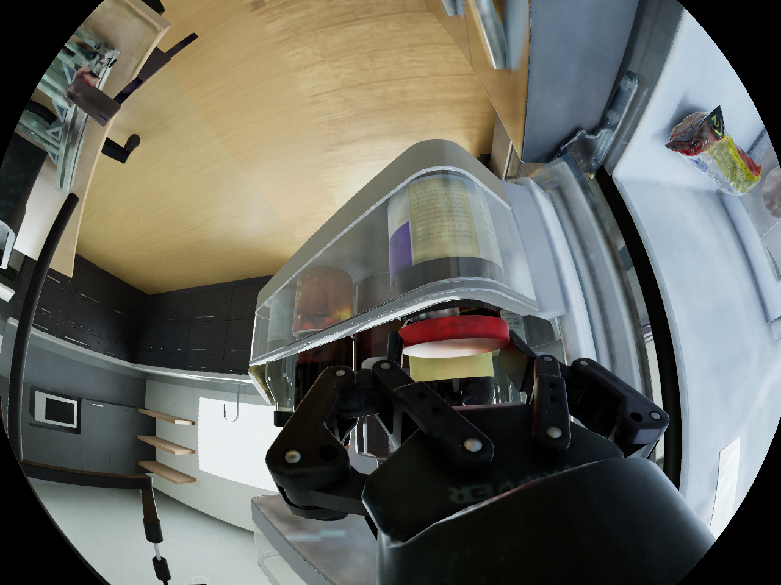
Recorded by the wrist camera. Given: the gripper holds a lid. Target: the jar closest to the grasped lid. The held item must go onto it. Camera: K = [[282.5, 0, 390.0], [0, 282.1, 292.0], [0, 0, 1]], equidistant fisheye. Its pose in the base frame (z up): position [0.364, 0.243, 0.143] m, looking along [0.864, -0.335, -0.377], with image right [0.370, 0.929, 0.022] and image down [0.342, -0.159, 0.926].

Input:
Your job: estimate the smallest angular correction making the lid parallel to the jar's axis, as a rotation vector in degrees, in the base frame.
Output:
[-1, 0, 0]
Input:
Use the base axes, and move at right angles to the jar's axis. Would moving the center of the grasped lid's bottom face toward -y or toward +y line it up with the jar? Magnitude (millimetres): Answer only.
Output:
+y, 0.3 mm
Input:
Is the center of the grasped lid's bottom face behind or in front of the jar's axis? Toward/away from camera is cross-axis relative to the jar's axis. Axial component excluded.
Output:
Behind
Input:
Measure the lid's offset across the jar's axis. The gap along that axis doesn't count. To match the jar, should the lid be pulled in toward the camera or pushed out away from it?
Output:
Pulled in
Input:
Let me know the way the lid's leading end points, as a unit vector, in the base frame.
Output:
[0.00, 0.02, -1.00]
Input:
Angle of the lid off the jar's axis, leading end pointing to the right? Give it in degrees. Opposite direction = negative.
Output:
1
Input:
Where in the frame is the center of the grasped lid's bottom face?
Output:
(453, 331)
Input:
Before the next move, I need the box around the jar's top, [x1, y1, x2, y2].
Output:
[402, 308, 501, 336]
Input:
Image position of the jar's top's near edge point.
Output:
(450, 308)
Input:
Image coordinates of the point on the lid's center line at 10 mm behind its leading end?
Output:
(454, 348)
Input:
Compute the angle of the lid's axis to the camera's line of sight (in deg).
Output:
77°
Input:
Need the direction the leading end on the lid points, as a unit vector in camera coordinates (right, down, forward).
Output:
[-0.01, -0.93, 0.37]
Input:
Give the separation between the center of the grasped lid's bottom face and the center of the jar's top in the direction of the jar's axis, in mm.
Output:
3.1 mm
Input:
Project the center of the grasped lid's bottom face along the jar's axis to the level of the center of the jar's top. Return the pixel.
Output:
(452, 325)
